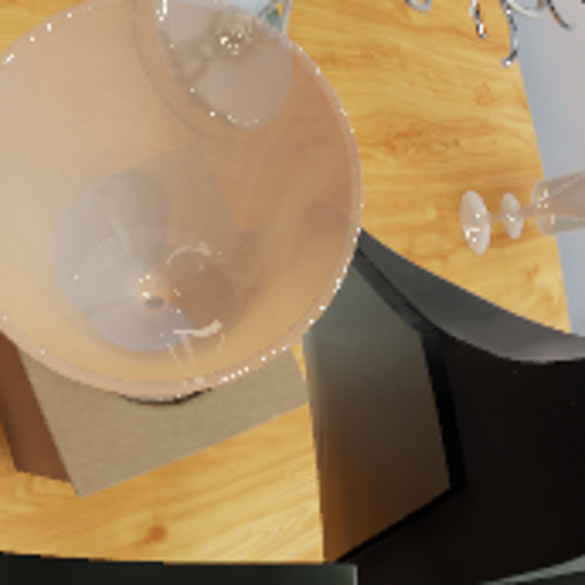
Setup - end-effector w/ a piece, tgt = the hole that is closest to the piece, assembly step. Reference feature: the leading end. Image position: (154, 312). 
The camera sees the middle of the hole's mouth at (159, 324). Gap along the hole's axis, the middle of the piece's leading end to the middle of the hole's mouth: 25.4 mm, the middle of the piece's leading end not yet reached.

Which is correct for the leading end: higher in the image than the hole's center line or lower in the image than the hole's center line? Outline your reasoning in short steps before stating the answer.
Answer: Leading end at (154, 312), hole at (159, 324)
Gap along the axis ≈ 25.4 mm
Pushed straight in, it lands at (154, 317)
Its miss has a component of 7.1 px toward the top of the picture
Scale that way ≈ 2.31 px/mm
Offset = 7.1 / 2.31 = 3.1 mm
Answer: higher
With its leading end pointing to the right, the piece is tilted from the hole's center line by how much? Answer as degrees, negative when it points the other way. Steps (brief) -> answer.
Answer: Leading end at (154, 312)
50 mm back along its center line: (154, 300)
If it were straight, that would be at (155, 300)
The difference has a component of 1.1 px to the left
At about 3.02 px/mm, that's 1.1 / 3.02 = 0.4 mm
Its back end leans asin(0.4 / 50) = 0° that way
Answer: 0
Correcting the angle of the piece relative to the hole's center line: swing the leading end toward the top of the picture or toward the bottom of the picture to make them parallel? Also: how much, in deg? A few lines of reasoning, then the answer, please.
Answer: Leading end at (154, 312)
50 mm back along its center line: (154, 300)
If it were straight, that would be at (155, 300)
The difference has a component of 0.6 px toward the top of the picture
At about 2.99 px/mm, that's 0.6 / 2.99 = 0.2 mm
Its back end leans asin(0.2 / 50) = 0° that way
Answer: 0°
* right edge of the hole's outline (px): (242, 323)
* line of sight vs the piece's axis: 5°
